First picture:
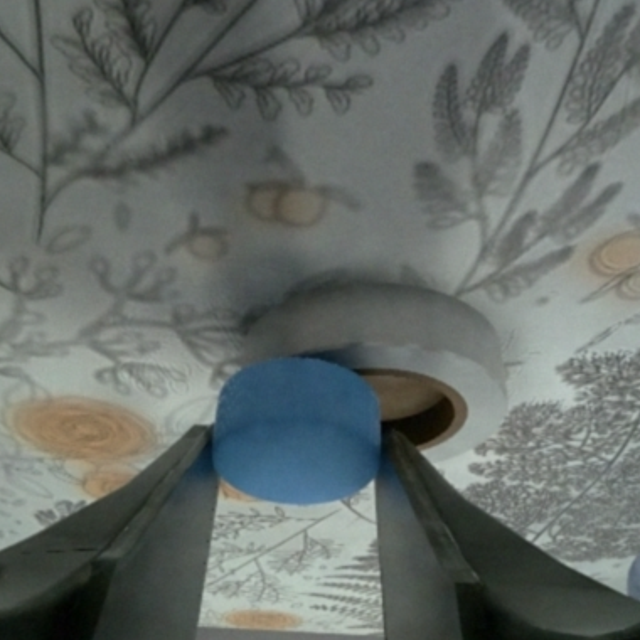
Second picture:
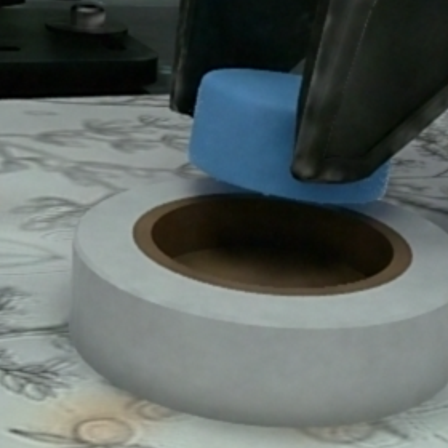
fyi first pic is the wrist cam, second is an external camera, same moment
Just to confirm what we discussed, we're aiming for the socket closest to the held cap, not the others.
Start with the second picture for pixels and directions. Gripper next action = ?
Tilt the held cap's rear end 5.0 deg left and 4.2 deg closer to the camera, pivoting on its leading end. Shift the held cap 19.4 mm closer to the camera. Then guide it straight in.
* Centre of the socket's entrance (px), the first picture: (371, 417)
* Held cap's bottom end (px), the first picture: (298, 406)
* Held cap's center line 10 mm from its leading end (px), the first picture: (296, 449)
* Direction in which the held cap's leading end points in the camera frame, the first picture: [0.04, -0.76, 0.65]
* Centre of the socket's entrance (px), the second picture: (272, 239)
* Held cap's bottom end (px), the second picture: (286, 173)
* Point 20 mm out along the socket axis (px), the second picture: (284, 108)
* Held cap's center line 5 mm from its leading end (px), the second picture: (291, 144)
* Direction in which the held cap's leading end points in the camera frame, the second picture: [-0.17, 0.96, 0.20]
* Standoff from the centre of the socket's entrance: 4.1 mm
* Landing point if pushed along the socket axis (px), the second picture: (283, 197)
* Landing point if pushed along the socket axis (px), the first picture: (299, 389)
